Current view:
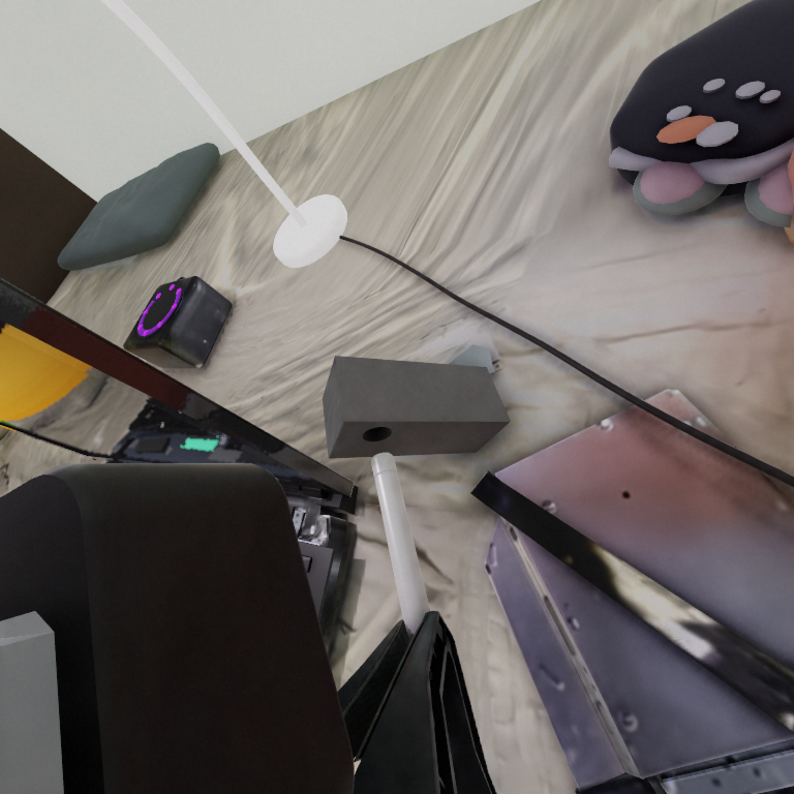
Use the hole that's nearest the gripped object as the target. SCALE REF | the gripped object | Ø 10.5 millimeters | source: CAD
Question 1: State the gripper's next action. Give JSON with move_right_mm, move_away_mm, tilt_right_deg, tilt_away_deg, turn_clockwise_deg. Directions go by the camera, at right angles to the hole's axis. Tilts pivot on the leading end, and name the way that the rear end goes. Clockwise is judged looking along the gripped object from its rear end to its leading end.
{"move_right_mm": -0.1, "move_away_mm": 5.0, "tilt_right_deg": -1, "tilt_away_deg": -1, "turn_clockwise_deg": 0}
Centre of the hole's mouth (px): x=377, y=434
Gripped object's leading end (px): x=381, y=456
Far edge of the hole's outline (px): x=378, y=441
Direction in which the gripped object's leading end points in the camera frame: [-0.22, -0.82, 0.52]
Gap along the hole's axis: 14.0 mm
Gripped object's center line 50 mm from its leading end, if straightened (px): x=404, y=574
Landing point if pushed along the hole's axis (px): x=376, y=429
